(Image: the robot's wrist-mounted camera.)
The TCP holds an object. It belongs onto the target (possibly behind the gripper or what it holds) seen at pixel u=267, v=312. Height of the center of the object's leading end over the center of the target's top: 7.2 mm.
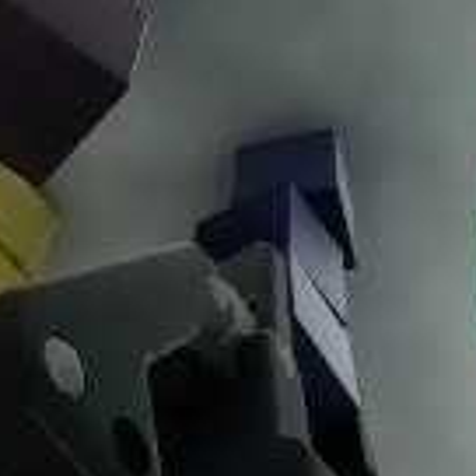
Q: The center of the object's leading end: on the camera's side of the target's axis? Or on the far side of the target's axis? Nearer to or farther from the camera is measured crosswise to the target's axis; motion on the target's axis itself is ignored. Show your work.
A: Leading end at (265, 319), target at (267, 312)
Gap along the axis ≈ 7.2 mm
Pushed straight on, it lands at (265, 296)
Its miss has a component of 16.3 px towards the camera
Scale that way ≈ 3.48 px/mm
Offset = 16.3 / 3.48 = 4.7 mm
Final answer: camera's side
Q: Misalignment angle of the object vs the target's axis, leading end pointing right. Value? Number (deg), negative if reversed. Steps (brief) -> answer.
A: Leading end at (265, 319)
10 mm back along its center line: (266, 347)
If it were straight, that would be at (263, 355)
The difference has a component of 2.0 px right
At about 5.12 px/mm, that's 2.0 / 5.12 = 0.4 mm
Its tail end leans asin(0.4 / 10) = 2° that way, so its leading end points left
Final answer: -2
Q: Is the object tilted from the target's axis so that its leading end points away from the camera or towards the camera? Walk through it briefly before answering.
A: Leading end at (265, 319)
10 mm back along its center line: (266, 347)
If it were straight, that would be at (263, 355)
The difference has a component of 6.9 px towards the camera
At about 3.62 px/mm, that's 6.9 / 3.62 = 1.9 mm
Its tail end leans asin(1.9 / 10) = 11° that way, so its leading end points away from the camera
Final answer: away
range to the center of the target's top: 20.2 cm
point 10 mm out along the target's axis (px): (266, 346)
